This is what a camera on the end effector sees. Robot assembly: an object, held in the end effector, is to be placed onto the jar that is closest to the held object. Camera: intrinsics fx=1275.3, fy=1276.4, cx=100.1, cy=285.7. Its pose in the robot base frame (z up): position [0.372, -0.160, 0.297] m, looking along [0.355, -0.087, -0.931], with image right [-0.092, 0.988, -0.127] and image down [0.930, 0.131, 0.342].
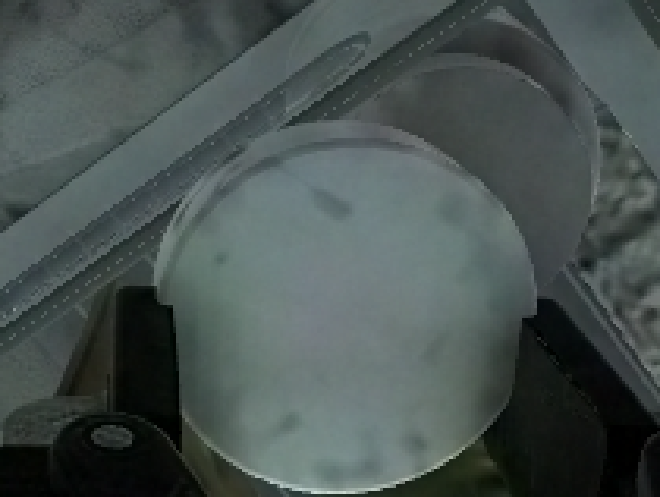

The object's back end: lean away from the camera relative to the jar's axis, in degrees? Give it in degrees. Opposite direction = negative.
-1
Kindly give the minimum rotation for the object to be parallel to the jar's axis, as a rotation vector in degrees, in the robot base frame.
[6, 4, 0]
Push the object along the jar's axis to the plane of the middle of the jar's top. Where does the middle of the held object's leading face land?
(320,216)
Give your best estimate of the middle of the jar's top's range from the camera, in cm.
20.6 cm
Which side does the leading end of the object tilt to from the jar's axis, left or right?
Left
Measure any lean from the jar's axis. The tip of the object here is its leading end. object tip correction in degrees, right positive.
7
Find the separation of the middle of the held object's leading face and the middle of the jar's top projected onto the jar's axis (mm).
34.5 mm
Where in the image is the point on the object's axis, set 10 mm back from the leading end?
(341,316)
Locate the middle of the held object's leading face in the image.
(328,292)
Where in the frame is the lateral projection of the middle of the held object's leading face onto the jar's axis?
(490,273)
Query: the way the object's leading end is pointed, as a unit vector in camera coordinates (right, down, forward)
[0.01, -0.29, 0.96]
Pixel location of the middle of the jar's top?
(455,199)
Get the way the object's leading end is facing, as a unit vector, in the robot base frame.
[0.07, -0.11, -0.99]
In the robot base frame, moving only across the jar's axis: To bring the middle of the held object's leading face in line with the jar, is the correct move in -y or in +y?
+y
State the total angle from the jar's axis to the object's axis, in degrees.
7 degrees
